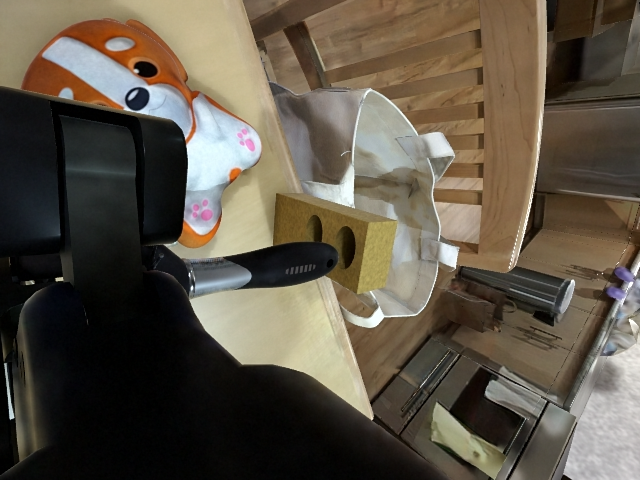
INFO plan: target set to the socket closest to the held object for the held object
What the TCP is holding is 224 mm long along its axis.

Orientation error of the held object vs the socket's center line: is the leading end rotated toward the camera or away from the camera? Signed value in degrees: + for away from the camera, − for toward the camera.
2
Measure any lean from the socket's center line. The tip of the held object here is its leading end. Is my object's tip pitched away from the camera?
Yes.
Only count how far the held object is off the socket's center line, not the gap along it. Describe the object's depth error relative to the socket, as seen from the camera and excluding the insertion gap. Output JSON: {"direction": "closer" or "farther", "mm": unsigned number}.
{"direction": "farther", "mm": 1.7}
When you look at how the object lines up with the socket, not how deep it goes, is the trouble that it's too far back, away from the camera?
Yes
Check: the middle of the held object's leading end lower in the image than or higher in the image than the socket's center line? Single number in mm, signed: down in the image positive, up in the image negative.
6.4
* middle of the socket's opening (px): [344, 248]
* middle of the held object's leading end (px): [337, 257]
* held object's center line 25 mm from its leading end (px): [311, 261]
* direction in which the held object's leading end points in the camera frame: [0.75, -0.08, 0.65]
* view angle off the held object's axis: 46 degrees
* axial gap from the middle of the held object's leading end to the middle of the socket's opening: 6.8 mm
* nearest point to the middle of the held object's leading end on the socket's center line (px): [337, 248]
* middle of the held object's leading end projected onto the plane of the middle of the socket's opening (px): [343, 256]
